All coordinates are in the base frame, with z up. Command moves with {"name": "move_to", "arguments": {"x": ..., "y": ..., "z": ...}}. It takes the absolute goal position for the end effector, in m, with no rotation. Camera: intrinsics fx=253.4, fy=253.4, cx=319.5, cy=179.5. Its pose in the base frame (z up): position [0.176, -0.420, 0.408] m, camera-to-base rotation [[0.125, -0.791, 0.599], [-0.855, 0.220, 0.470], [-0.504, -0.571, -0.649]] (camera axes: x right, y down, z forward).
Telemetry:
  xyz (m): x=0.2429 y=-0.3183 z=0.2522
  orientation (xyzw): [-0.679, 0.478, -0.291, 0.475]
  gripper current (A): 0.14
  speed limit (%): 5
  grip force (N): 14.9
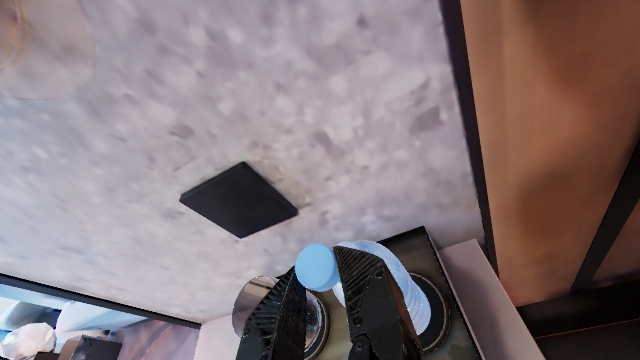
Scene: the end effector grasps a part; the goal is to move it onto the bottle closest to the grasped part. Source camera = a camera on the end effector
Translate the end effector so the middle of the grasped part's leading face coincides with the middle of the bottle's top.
{"name": "move_to", "arguments": {"x": 0.2526, "y": -0.3311, "z": 0.2459}}

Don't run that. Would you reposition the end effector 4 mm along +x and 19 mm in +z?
{"name": "move_to", "arguments": {"x": 0.2469, "y": -0.3183, "z": 0.2712}}
